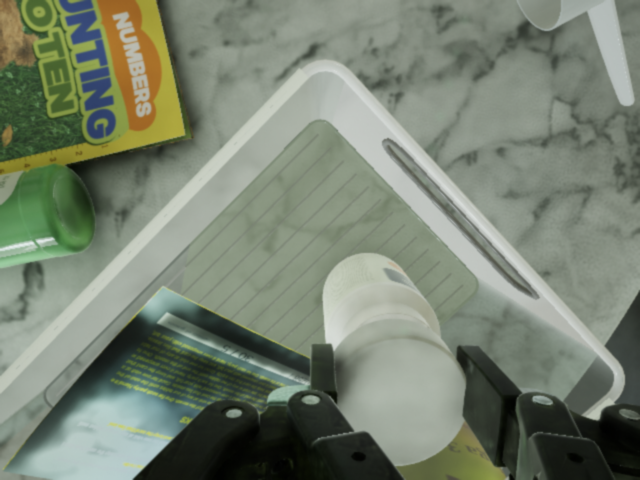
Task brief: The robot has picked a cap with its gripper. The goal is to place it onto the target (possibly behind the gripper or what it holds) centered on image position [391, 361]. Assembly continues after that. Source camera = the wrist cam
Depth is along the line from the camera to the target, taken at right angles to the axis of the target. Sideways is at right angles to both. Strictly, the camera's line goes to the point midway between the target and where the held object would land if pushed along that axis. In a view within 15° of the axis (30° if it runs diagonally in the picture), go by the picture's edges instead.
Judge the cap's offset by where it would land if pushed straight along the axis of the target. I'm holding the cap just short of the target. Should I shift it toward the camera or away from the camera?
I should shift it away from the camera.
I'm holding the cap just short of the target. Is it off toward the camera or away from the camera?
It's off toward the camera.
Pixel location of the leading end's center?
(390, 380)
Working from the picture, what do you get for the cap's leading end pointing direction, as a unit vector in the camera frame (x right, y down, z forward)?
[-0.03, -0.19, 0.98]
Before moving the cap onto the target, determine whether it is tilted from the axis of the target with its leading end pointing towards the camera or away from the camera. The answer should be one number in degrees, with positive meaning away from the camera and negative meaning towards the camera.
-1
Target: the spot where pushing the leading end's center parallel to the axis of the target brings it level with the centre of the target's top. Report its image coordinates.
(381, 356)
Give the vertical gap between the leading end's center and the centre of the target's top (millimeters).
20.7
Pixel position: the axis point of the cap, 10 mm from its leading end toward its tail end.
(395, 394)
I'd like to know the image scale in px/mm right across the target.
2.5
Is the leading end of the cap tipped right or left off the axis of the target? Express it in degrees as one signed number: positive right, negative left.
0
